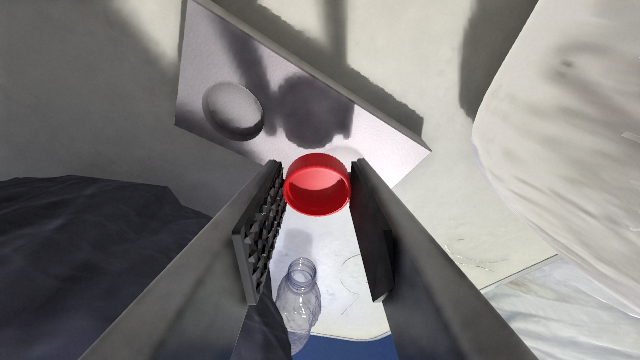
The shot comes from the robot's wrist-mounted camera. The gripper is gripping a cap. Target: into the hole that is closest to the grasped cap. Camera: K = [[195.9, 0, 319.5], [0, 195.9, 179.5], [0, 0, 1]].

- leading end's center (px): [317, 178]
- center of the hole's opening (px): [339, 167]
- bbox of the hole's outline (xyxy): [314, 144, 365, 186]
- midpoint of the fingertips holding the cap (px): [317, 185]
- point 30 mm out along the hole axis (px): [342, 202]
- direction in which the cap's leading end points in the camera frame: [0.01, -0.62, 0.79]
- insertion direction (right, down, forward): [0.03, -0.62, 0.78]
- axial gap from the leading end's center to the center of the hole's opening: 23.3 mm
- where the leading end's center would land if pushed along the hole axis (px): [318, 153]
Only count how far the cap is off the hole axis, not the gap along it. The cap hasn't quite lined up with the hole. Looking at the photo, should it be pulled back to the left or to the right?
It should be pulled back to the right.
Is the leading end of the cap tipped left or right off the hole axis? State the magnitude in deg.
1° left
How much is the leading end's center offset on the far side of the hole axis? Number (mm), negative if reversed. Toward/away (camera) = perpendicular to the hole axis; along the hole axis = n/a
-10.0
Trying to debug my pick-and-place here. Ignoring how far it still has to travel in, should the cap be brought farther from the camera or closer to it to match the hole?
Farther
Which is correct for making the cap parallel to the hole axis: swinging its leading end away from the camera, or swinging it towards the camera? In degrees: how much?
0°
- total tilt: 1°
